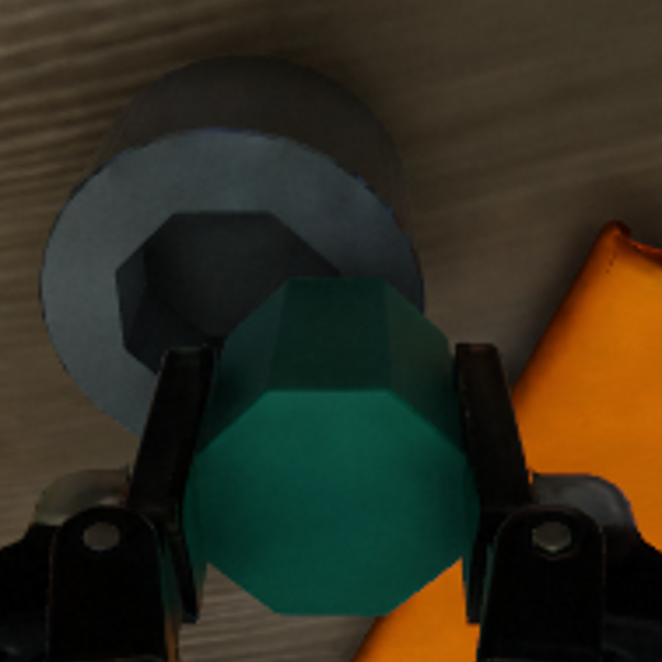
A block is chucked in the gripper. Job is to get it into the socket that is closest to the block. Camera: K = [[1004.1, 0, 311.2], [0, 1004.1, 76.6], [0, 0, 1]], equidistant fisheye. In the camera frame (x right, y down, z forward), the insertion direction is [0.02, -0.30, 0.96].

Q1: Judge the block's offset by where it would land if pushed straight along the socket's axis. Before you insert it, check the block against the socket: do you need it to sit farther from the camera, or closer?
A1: Closer
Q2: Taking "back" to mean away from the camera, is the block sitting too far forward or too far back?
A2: too far back
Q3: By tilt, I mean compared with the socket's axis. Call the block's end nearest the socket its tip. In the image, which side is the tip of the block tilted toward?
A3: Right
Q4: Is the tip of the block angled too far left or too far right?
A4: Too far right
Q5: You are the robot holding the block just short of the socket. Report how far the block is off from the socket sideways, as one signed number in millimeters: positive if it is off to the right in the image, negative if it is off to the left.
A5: +19.0 mm
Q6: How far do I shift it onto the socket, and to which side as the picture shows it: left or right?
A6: 19.0 mm to the left
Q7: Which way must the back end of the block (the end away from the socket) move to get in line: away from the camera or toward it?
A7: Away from the camera
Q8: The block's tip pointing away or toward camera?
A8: away
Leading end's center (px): (337, 378)
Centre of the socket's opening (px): (228, 312)
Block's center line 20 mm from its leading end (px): (334, 436)
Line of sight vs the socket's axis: 31 degrees
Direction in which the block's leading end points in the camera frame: [0.04, -0.16, 0.99]
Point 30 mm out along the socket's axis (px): (208, 419)
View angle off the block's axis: 26 degrees
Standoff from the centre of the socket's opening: 5.1 mm
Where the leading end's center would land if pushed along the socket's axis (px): (337, 362)
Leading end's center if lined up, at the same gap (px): (225, 328)
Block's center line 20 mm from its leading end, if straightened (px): (337, 452)
